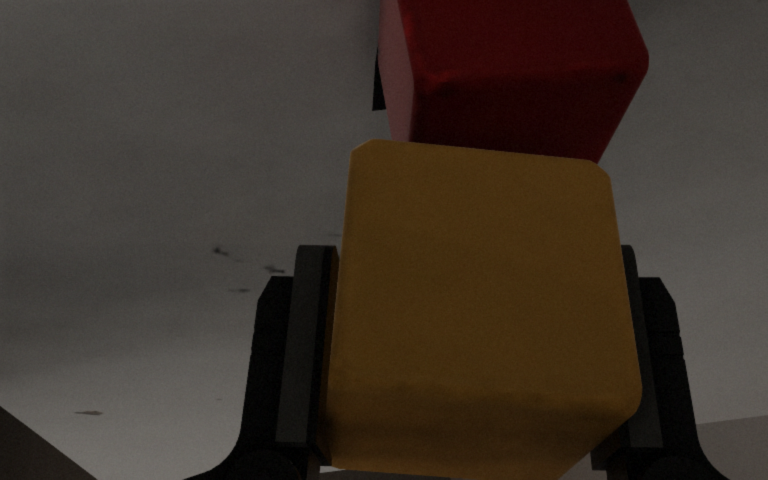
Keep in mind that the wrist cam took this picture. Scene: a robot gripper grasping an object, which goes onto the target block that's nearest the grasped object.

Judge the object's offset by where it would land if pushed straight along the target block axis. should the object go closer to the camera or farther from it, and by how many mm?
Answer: farther from the camera, 4.8 mm
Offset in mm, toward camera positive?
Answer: 4.8 mm
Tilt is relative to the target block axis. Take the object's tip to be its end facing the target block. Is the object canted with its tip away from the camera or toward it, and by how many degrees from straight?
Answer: Tip away from the camera, 9°
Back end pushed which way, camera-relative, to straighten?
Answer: Away from the camera.
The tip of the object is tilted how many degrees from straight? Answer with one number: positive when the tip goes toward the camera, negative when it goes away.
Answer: -9°
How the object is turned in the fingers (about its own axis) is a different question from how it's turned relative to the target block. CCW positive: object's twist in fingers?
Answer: -8°
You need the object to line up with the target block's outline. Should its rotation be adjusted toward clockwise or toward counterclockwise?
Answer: It should be adjusted toward counterclockwise.
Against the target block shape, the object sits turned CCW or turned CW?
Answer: CW
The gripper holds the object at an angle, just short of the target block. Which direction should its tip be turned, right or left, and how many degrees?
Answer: Left, 9 degrees
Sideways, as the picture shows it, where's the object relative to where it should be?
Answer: Too far left
